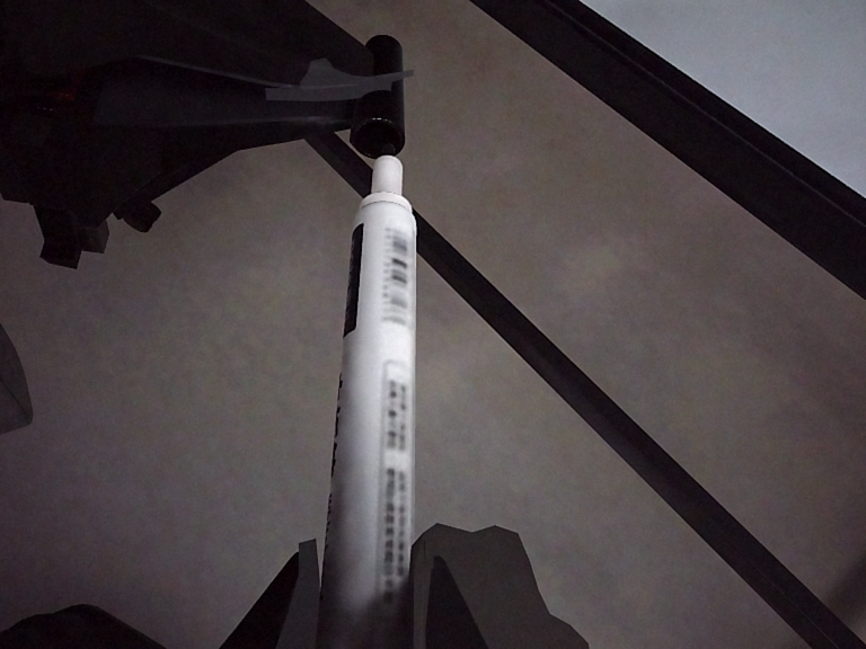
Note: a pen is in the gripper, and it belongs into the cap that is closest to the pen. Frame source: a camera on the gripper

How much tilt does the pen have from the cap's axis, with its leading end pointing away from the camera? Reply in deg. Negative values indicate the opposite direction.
1
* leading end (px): (388, 145)
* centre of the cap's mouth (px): (377, 140)
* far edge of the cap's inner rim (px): (377, 156)
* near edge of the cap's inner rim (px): (378, 122)
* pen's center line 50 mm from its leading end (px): (381, 304)
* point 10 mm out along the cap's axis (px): (376, 167)
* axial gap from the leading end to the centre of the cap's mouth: 1.6 mm
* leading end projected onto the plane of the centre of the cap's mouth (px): (388, 140)
